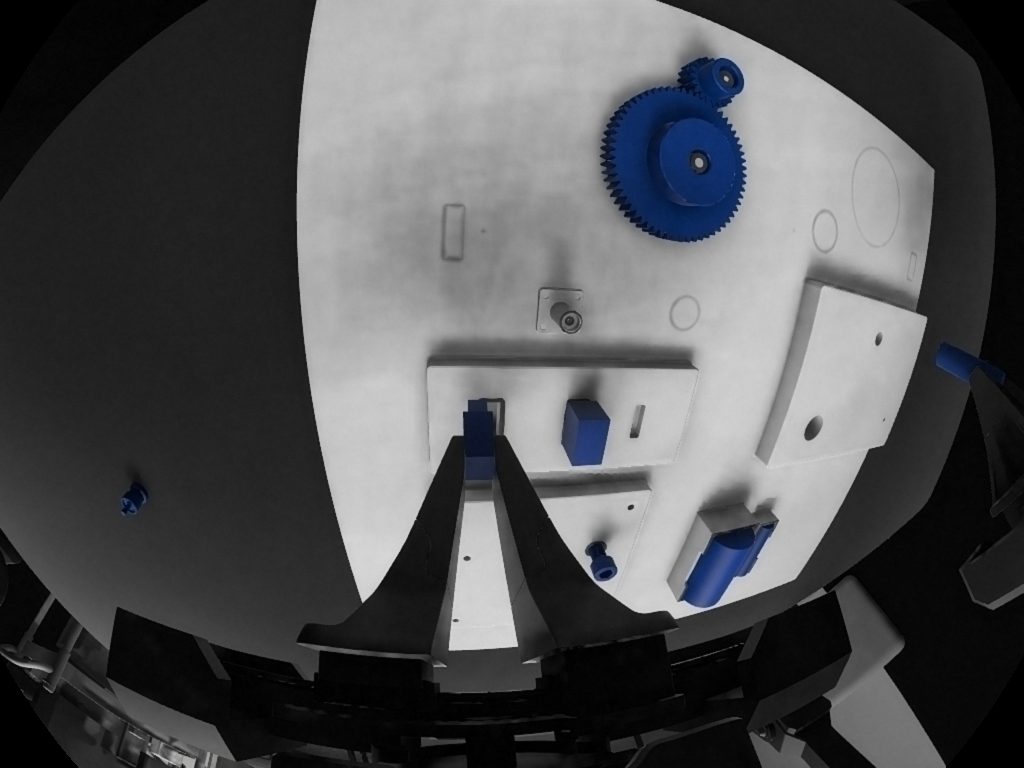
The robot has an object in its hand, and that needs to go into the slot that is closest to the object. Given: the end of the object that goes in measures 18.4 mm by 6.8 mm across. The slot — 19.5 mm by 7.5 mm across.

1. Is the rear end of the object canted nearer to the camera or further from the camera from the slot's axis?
further

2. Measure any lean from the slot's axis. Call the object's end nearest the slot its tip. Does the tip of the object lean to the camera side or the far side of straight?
It leans to the camera side, by 4°.

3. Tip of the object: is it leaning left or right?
Right.

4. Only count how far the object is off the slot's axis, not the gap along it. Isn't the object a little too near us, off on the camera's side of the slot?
Yes

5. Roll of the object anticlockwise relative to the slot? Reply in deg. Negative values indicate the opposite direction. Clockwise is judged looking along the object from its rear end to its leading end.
2
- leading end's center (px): [477, 421]
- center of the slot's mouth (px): [490, 423]
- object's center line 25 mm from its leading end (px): [479, 465]
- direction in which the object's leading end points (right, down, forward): [-0.10, -0.48, 0.87]
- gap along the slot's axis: 11.0 mm
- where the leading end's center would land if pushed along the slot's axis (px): [475, 407]
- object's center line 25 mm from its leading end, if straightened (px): [482, 460]
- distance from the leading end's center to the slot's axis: 9.7 mm
